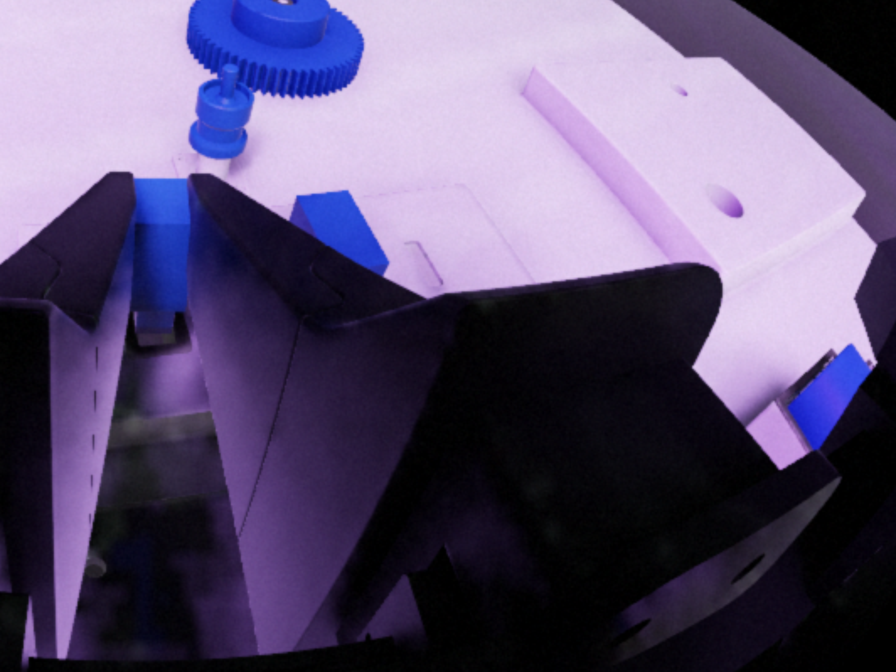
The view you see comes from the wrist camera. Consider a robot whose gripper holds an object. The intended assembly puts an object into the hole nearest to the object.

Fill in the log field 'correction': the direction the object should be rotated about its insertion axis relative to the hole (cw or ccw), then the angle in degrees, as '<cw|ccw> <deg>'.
ccw 8

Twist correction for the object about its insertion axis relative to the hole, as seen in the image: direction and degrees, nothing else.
counterclockwise 8°

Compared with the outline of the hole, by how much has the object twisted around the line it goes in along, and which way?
Clockwise, 8°.

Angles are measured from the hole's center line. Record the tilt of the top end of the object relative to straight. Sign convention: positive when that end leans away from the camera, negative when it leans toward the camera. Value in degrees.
-5°

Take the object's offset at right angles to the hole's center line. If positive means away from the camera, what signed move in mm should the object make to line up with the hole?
+2 mm

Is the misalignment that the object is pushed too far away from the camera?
No
